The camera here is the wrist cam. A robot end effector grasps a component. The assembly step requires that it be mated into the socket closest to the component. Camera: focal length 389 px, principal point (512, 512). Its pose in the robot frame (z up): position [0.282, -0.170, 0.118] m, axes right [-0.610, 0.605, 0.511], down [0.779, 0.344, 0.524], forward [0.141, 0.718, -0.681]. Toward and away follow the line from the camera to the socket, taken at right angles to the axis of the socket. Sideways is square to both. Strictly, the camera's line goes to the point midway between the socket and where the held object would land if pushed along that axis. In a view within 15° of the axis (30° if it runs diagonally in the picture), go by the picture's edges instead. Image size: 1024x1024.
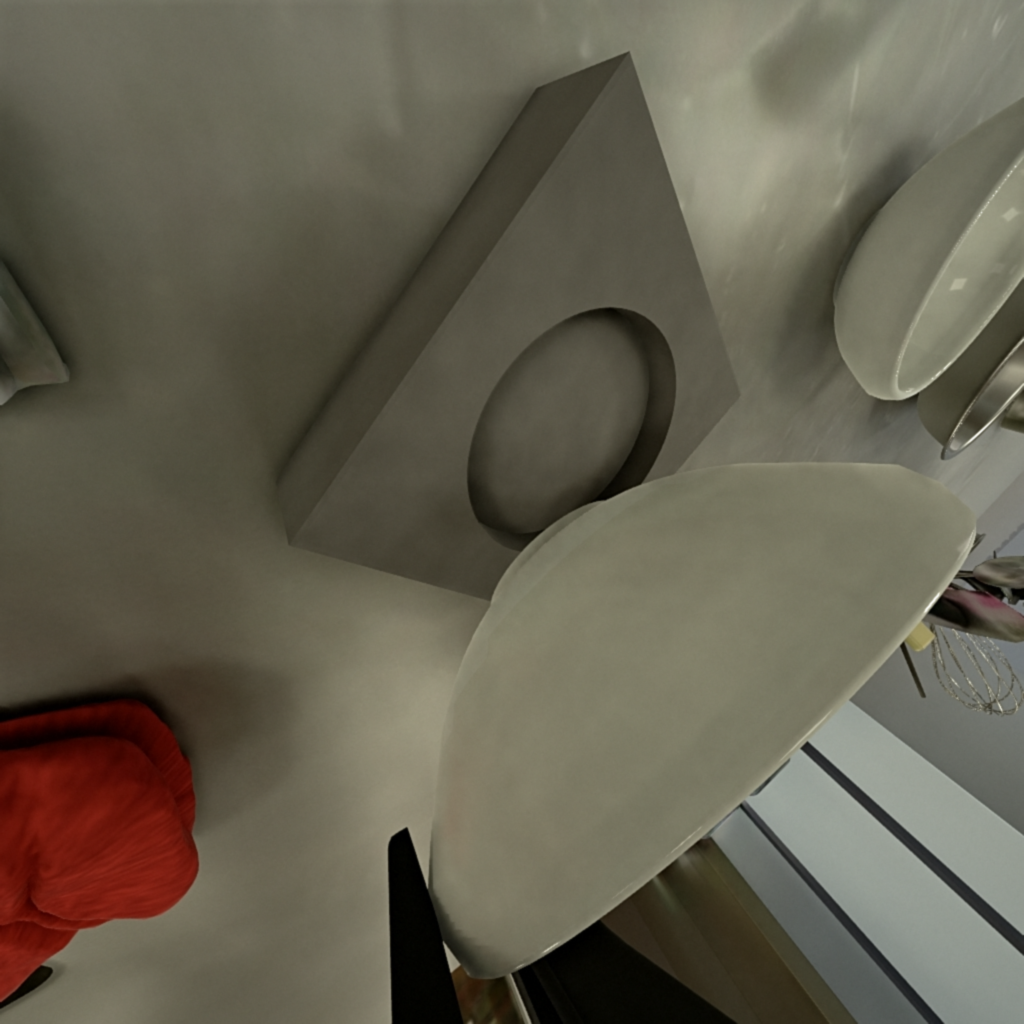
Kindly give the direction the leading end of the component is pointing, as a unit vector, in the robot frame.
[-0.06, -0.18, -0.98]

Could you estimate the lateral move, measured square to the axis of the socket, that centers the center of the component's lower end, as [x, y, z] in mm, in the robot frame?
[-31.5, 3.5, 0.0]

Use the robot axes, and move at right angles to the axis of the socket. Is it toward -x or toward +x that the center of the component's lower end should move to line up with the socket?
-x

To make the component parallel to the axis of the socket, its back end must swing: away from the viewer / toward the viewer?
Toward

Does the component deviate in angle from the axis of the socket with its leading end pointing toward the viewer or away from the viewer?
Toward

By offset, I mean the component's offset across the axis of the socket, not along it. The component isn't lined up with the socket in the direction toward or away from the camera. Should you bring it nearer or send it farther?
Farther

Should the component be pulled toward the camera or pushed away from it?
pushed

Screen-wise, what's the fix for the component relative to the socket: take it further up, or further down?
Take it further up on the screen.

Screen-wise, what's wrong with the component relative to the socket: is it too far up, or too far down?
It's too far down on the screen.

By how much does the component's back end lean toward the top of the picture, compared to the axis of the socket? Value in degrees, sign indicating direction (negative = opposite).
-3

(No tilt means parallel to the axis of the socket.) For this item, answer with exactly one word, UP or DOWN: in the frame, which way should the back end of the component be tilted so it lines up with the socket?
UP
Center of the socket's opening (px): (582, 449)
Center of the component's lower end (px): (560, 566)
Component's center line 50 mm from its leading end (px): (705, 725)
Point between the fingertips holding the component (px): (434, 829)
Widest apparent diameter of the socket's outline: 269 px
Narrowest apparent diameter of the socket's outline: 176 px
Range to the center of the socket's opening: 13.0 cm
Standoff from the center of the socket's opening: 24.0 mm
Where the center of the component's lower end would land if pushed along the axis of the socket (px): (516, 521)
